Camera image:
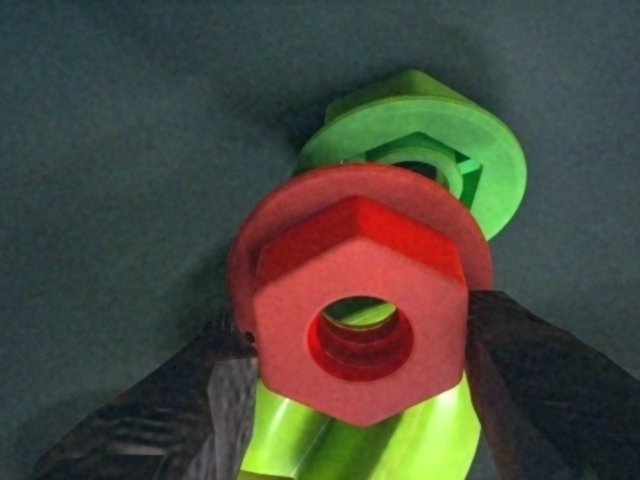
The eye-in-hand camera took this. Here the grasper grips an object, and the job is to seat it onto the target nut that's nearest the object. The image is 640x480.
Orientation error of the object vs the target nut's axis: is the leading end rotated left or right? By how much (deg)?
Left, 1°
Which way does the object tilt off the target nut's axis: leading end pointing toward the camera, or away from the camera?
Away
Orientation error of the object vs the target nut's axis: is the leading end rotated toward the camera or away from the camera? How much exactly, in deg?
Away, 20°
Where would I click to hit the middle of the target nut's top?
(407, 198)
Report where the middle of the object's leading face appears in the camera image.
(358, 280)
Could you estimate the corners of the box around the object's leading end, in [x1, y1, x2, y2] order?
[227, 159, 490, 382]
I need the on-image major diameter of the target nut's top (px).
238 px
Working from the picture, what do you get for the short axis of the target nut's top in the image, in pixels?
168 px
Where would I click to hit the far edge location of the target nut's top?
(410, 272)
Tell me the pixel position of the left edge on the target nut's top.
(290, 209)
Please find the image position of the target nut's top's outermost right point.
(528, 187)
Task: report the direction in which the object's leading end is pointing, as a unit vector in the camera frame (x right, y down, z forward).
[0.03, -0.48, 0.88]
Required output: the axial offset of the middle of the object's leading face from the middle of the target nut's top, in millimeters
14.9 mm
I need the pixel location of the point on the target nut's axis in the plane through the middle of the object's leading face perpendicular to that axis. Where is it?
(417, 277)
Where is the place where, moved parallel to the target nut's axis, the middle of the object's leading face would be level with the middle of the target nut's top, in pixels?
(354, 201)
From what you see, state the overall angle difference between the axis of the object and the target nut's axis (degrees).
20°
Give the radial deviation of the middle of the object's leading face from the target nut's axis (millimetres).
7.8 mm
